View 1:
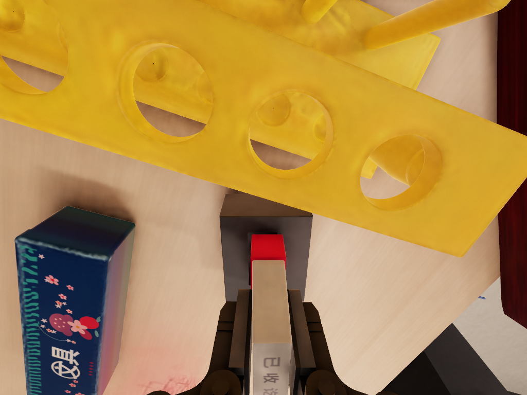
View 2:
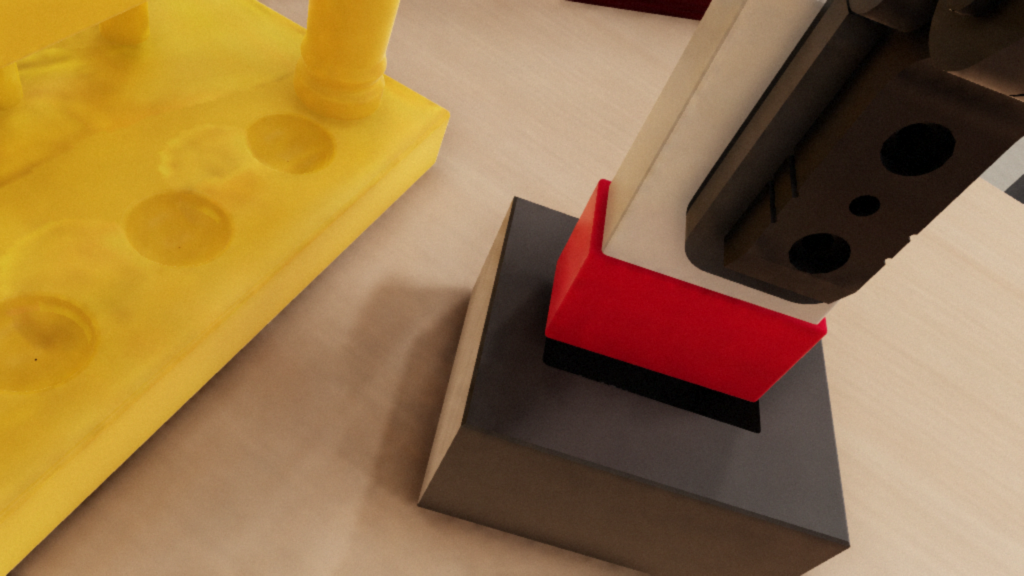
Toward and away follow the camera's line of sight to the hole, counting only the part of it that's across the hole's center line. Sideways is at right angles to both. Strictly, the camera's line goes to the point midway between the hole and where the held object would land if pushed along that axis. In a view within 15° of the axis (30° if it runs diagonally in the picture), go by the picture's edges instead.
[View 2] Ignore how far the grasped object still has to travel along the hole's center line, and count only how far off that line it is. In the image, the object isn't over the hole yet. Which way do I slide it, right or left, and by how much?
Right, 2.7 mm
